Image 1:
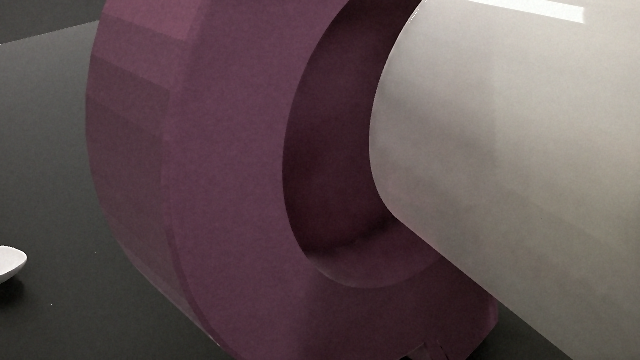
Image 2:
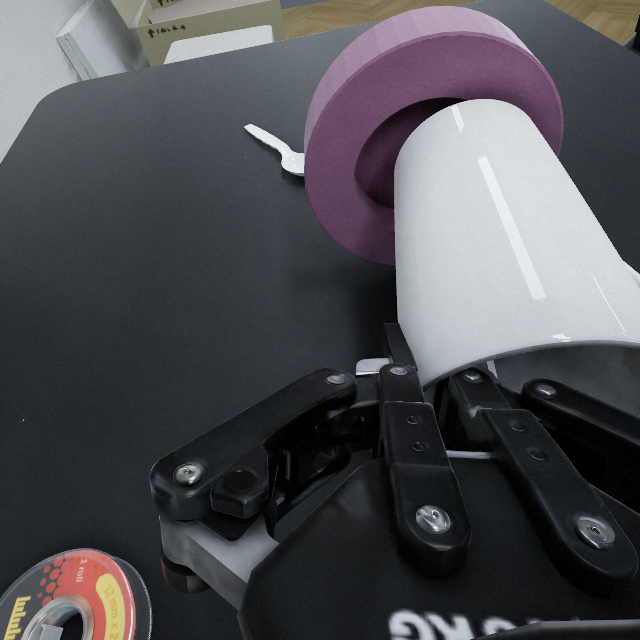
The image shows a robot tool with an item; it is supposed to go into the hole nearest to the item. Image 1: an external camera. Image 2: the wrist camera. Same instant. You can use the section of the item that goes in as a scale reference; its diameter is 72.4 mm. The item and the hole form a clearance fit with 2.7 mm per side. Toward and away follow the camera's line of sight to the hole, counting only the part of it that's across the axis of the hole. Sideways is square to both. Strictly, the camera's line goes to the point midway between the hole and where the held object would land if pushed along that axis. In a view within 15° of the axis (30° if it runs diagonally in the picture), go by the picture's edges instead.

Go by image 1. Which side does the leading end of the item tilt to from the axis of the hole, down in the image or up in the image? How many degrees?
up, 6°

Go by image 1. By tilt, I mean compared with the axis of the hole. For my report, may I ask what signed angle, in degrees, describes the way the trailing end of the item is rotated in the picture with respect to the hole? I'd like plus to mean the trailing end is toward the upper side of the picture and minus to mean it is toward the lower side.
-6°

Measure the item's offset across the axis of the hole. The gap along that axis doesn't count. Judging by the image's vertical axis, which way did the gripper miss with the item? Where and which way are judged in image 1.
Up

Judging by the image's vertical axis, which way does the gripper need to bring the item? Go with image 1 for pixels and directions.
Down

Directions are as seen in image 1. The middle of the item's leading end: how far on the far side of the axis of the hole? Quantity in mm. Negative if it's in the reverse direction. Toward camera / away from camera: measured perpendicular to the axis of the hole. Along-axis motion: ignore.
11.6
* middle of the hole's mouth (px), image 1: (418, 132)
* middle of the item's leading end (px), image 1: (475, 95)
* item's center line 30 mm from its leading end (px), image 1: (587, 143)
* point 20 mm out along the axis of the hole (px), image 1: (489, 158)
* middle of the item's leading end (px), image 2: (463, 165)
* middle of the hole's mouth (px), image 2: (429, 175)
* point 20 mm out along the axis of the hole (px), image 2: (436, 198)
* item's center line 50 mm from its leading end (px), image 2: (484, 237)
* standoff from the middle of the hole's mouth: 3.2 mm
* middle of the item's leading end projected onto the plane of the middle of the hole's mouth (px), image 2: (461, 161)
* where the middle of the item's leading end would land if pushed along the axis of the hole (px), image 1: (465, 92)
